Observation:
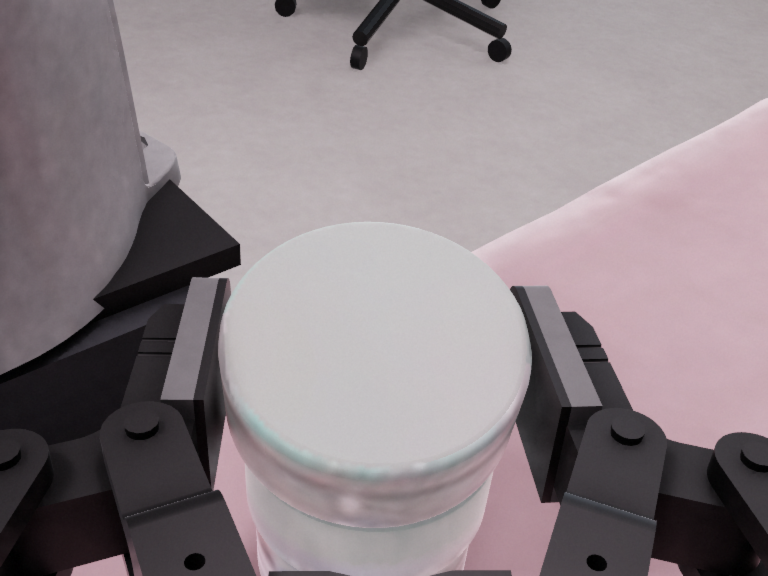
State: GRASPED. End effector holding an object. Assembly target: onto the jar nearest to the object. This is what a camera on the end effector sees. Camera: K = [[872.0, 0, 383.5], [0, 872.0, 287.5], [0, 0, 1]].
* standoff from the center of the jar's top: 9.0 mm
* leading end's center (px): [370, 393]
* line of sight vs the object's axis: 32.7 degrees
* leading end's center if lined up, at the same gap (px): [374, 392]
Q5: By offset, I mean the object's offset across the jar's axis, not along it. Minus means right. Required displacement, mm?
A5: -0.7 mm
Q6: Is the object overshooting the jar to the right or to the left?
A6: left
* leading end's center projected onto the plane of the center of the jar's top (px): [368, 424]
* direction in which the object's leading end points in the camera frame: [-0.07, 0.63, 0.77]
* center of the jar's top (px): [371, 424]
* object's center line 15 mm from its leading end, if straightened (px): [375, 335]
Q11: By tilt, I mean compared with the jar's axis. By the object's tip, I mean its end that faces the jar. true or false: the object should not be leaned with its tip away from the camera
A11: true
